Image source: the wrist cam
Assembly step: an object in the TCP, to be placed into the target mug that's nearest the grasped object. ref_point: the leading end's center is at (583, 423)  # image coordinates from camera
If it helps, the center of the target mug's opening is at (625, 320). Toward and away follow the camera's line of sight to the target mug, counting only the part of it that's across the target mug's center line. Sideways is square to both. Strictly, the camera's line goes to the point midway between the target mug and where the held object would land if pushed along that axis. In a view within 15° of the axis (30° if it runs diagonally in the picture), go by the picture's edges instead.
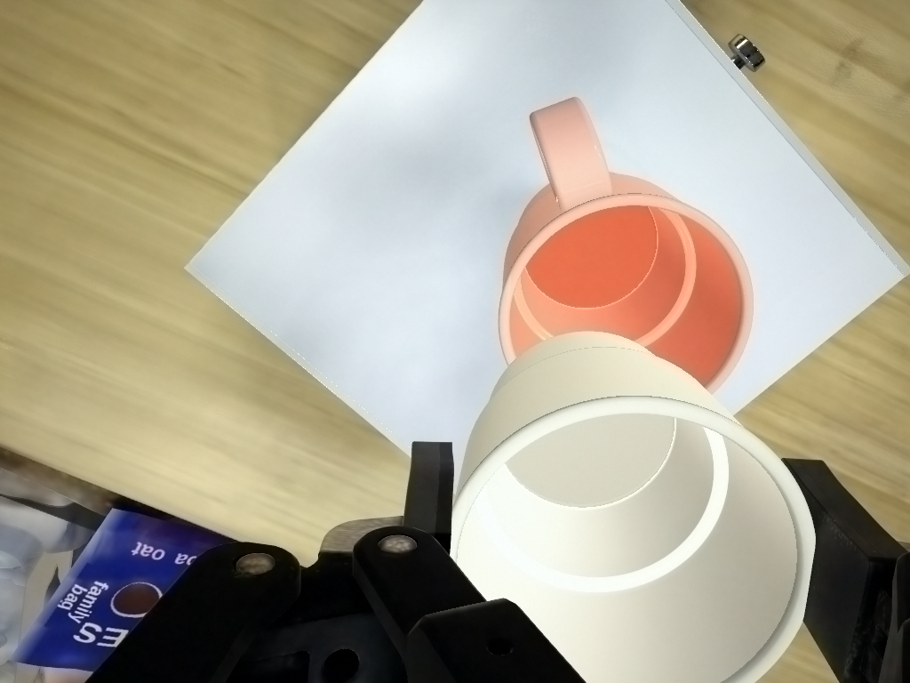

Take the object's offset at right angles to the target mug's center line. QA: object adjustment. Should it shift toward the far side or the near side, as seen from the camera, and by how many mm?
Near side, 14.8 mm
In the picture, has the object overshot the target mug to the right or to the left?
It has overshot to the left.
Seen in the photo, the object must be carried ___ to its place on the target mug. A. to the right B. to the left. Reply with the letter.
A
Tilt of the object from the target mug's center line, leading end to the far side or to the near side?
Far side
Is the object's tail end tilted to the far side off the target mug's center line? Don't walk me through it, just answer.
No
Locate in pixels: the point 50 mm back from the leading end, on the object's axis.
(613, 527)
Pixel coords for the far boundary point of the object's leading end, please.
(615, 506)
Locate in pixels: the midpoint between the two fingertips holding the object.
(605, 488)
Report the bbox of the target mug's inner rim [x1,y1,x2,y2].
[509, 205, 742, 423]
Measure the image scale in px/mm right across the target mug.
4.2
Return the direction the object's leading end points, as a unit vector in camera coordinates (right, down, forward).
[0.03, -0.29, 0.96]
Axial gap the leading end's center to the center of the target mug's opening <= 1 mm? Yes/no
No
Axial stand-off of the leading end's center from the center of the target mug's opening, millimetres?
14.9 mm
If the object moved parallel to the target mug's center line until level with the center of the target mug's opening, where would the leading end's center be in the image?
(575, 395)
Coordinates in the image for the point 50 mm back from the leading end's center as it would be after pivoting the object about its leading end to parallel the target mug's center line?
(619, 551)
